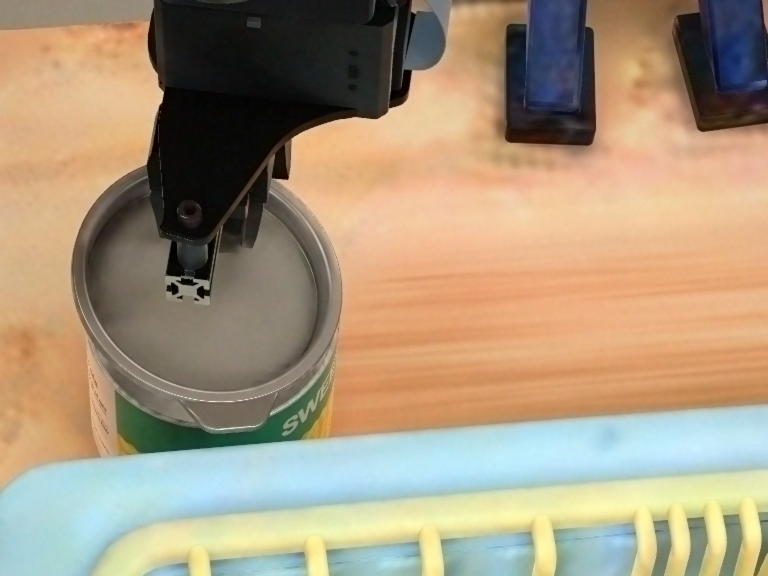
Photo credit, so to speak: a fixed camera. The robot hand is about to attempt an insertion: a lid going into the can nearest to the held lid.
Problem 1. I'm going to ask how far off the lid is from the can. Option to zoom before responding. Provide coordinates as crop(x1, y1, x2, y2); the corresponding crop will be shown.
crop(0, 110, 460, 570)
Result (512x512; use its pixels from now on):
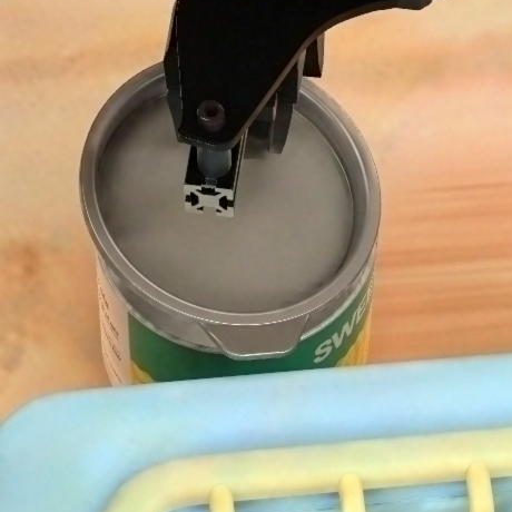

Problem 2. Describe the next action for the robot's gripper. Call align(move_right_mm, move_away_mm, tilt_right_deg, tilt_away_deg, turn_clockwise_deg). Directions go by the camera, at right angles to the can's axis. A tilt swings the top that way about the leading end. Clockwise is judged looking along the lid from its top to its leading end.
align(2.6, 9.0, -11, 1, 0)
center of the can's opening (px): [236, 226]
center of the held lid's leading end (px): [223, 205]
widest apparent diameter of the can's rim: 273 px
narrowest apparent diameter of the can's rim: 238 px
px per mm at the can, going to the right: 4.7
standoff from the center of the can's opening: 26 mm
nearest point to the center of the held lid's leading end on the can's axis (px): [236, 166]
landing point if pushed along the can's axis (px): [223, 264]
